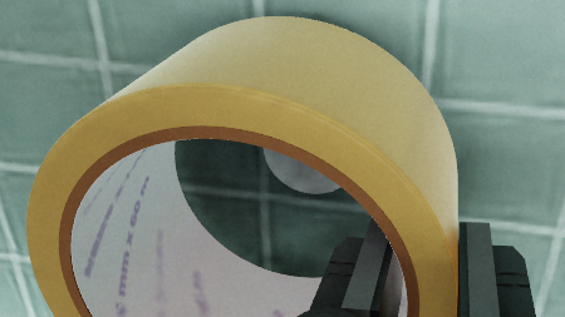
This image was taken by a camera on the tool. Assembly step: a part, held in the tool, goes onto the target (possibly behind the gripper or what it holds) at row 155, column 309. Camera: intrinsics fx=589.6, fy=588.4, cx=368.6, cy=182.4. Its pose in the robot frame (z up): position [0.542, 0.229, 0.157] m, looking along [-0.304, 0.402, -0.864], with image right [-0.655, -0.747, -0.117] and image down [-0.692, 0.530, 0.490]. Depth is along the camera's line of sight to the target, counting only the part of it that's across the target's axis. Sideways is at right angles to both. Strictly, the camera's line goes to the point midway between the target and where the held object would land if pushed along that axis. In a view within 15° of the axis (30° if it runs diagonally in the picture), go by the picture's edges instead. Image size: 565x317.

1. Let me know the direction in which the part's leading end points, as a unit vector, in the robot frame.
[-0.02, 0.00, -1.00]
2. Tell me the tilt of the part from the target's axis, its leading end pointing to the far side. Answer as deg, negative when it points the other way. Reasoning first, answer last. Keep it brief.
If it were straight, the part would be seen about 32° from end-on
It's seen about 32° from end-on
Its rear end leans 32 - 32 = 0°
So: 0
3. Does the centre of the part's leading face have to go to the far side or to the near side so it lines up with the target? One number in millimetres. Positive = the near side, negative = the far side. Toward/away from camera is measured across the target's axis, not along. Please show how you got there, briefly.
Leading end at (295, 177), target at (309, 155)
Gap along the axis ≈ 2.4 mm
Pushed straight on, it lands at (297, 173)
Its miss has a component of 20.9 px to the far side
Scale that way ≈ 2.91 px/mm
Offset = 20.9 / 2.91 = 7.2 mm
So: 7.2
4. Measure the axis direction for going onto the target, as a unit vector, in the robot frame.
[0.00, 0.00, -1.00]
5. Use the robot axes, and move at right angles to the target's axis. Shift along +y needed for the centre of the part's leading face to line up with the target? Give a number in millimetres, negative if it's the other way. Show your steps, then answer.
Move right ≈ 0.9 mm, along [-0.91, -0.41, 0.00]
Move to the far side ≈ -7.2 mm, along [-0.41, 0.91, 0.00]
y: 0.9 × -0.41 + -7.2 × 0.91 = -6.9 mm
So: -6.9
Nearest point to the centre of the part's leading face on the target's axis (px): (307, 159)
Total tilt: 1°
